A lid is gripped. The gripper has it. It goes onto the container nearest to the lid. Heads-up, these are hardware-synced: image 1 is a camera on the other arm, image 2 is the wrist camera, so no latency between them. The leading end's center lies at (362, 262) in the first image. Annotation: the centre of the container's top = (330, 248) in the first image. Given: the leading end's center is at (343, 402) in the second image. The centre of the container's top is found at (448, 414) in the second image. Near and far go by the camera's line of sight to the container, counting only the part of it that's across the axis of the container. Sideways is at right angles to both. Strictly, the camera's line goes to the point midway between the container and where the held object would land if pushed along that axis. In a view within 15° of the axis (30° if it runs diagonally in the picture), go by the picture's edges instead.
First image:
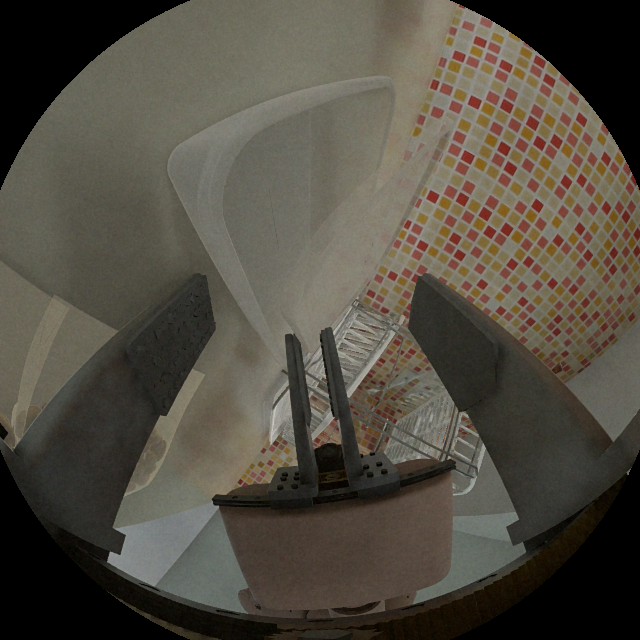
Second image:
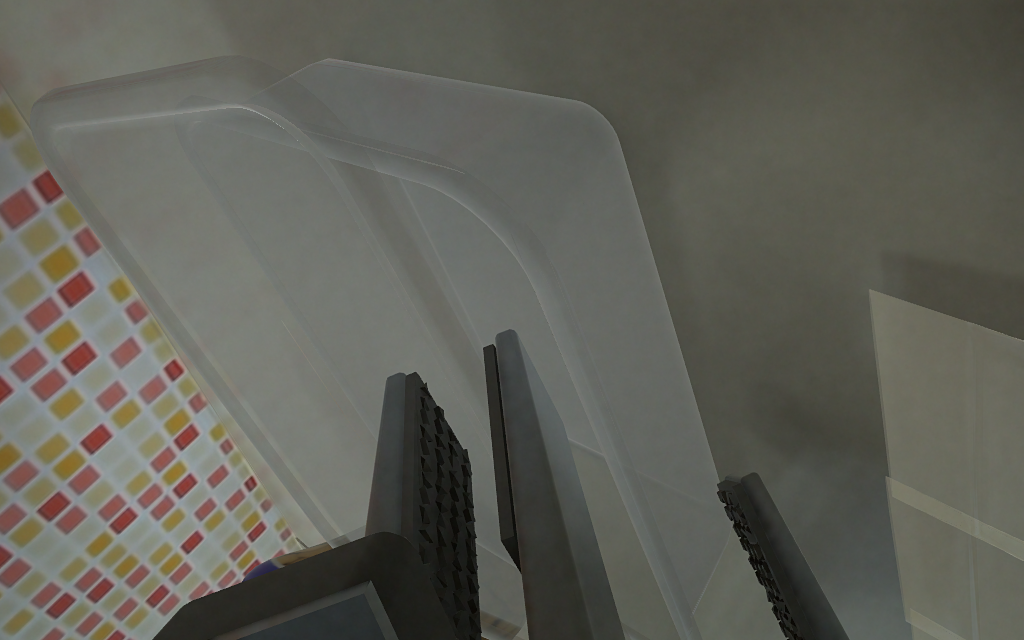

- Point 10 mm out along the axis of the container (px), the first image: (346, 257)
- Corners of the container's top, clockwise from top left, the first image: (170, 156), (403, 75), (355, 266), (283, 370)
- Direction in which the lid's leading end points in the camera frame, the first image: [-0.79, -0.60, 0.13]
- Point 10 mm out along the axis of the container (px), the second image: (421, 443)
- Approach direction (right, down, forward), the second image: [0.62, -0.67, 0.41]
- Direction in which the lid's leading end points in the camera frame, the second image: [0.58, -0.63, 0.52]
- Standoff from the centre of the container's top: 1.6 cm
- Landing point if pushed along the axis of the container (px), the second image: (389, 356)
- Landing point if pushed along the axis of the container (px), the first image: (339, 250)

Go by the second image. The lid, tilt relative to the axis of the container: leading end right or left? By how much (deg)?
Left, 0.4°

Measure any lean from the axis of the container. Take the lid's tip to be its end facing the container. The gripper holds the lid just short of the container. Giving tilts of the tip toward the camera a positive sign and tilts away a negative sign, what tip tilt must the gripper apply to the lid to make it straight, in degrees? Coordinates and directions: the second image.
+7.1°

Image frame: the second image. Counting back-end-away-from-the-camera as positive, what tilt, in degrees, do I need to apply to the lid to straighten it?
7.1 degrees

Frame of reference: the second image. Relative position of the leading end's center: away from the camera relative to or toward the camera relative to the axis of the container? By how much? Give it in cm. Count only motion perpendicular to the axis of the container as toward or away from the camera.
Toward, 0.1 cm

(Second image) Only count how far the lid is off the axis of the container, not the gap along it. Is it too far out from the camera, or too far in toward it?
Too far in toward the camera, 1 mm.

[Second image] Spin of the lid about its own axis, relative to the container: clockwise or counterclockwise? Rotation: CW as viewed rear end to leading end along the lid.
Counterclockwise

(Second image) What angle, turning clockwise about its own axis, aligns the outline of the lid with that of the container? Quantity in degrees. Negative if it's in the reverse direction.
9.4

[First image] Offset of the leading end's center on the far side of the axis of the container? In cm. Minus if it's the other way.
2.0

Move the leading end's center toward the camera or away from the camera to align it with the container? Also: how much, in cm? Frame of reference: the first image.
Toward, 2.0 cm
